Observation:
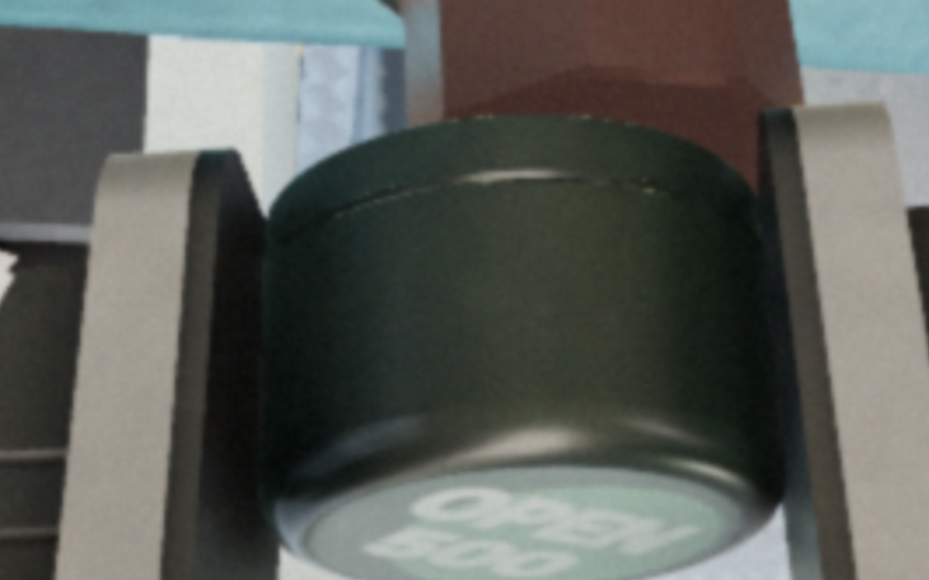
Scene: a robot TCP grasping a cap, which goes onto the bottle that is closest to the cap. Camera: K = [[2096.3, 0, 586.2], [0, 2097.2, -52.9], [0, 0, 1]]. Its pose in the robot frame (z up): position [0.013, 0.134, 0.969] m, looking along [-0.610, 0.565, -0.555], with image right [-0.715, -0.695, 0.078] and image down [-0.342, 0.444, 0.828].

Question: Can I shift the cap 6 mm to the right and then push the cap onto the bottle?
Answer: Not yet. Tilt the cap's tail end 2° nearer to the camera, pivoting on its leading end. Then make that move, and push it straight on.
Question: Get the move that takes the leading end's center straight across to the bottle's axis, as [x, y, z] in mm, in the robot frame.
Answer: [-4.1, -4.4, 0.0]
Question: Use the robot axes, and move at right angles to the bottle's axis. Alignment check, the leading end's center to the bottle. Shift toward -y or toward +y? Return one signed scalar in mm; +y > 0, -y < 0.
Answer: -4
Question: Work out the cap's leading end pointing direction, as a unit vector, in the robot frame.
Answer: [0.01, -0.04, -1.00]
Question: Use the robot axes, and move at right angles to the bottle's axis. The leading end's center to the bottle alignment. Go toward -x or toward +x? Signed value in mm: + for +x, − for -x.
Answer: -4
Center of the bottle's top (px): x=608, y=166
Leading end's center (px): x=512, y=223
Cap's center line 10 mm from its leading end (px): x=518, y=382
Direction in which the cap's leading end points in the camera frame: [-0.05, -0.85, 0.52]
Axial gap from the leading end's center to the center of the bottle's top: 3 mm
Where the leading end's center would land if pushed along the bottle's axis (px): x=509, y=176
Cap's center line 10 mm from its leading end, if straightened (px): x=522, y=379
